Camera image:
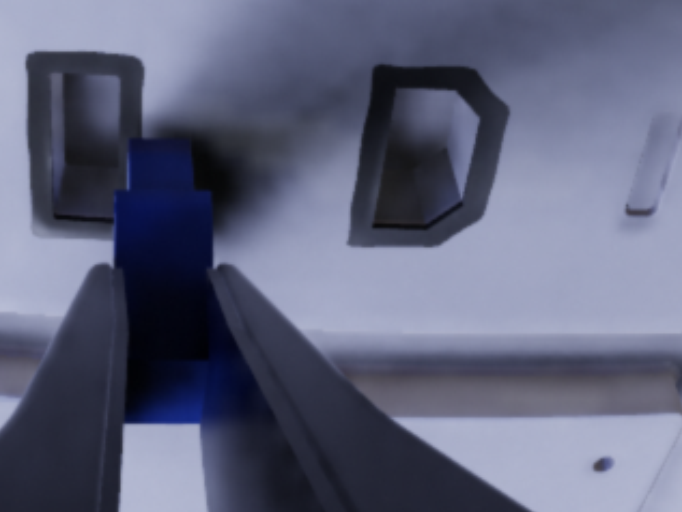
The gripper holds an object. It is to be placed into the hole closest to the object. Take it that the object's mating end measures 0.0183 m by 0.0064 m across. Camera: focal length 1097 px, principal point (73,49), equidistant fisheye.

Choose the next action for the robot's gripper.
Tilt the object's tail end 5° left and 4° towards the camera, pivoting on its leading end. Move the object 8.4 mm left and 4.9 mm towards the camera. Then guide it straight in.

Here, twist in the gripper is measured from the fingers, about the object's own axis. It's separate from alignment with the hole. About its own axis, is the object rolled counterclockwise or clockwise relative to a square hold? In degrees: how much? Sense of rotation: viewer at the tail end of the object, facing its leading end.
0°

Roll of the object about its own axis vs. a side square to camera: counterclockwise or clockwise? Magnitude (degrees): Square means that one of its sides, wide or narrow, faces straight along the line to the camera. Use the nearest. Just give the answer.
4° clockwise
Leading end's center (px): (156,203)
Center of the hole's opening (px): (84,151)
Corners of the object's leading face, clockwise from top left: (128,138), (190,138), (181,263), (125,262)
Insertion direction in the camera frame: [0.12, -0.49, 0.86]
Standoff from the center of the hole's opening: 1.1 mm
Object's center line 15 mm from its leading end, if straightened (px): (147,296)
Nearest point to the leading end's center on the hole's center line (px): (83,157)
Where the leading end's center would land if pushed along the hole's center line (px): (156,197)
